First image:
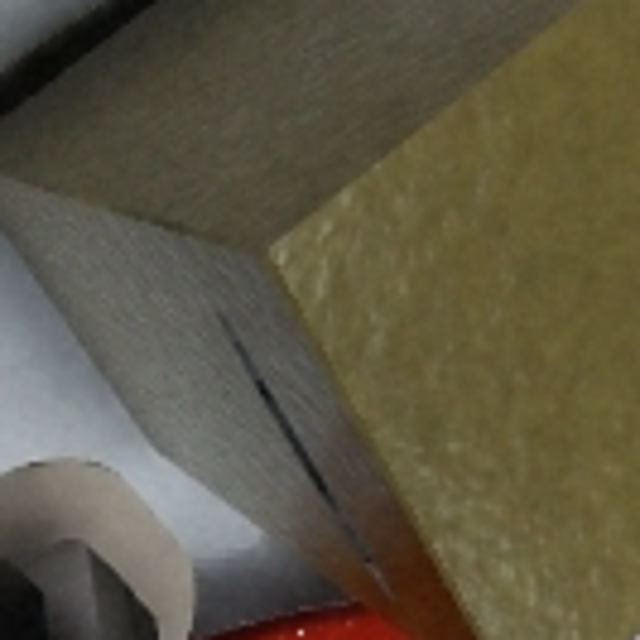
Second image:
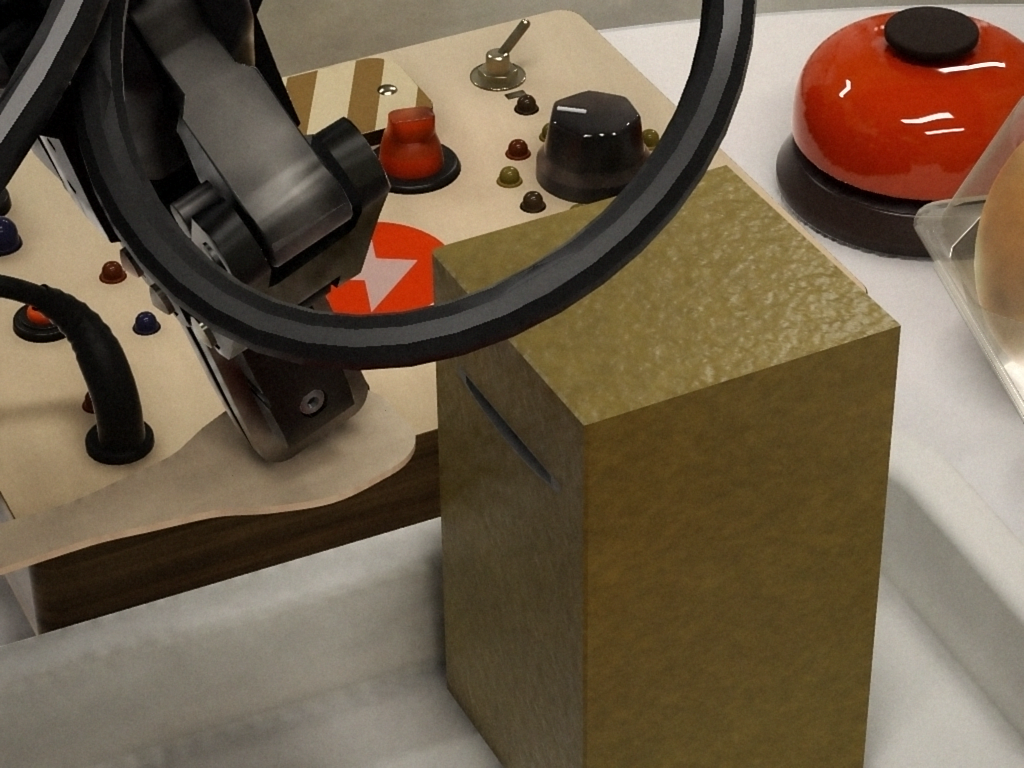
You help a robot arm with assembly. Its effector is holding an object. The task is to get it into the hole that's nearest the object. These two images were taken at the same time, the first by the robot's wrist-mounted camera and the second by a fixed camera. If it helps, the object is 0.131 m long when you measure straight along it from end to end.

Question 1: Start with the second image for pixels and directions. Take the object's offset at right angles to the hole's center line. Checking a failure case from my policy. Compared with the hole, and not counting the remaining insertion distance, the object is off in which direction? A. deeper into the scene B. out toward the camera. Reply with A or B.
A
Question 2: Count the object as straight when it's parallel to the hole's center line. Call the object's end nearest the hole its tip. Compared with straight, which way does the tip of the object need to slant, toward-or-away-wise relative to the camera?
Toward the camera
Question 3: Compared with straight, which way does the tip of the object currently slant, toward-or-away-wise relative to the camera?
Away from the camera
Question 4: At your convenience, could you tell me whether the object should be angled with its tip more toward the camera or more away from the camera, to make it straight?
Toward
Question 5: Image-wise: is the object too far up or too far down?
Too far up
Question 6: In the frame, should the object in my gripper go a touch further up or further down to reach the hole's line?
down
